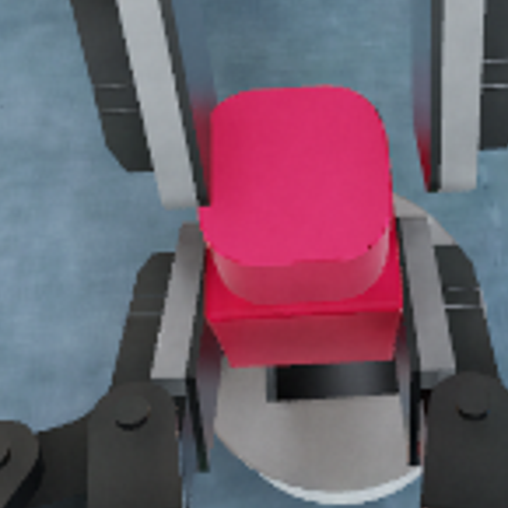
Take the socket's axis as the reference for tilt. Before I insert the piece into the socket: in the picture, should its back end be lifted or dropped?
Dropped
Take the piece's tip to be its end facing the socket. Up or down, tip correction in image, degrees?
Up 2°
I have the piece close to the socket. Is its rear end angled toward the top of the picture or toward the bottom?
Top
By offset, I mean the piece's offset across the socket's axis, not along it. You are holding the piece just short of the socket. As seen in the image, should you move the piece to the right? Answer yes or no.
Yes
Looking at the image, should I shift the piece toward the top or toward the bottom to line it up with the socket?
Shift it toward the top of the image.
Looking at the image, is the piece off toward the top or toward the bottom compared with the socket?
It's off toward the bottom of the image.
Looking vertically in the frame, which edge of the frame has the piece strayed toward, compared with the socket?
The bottom edge
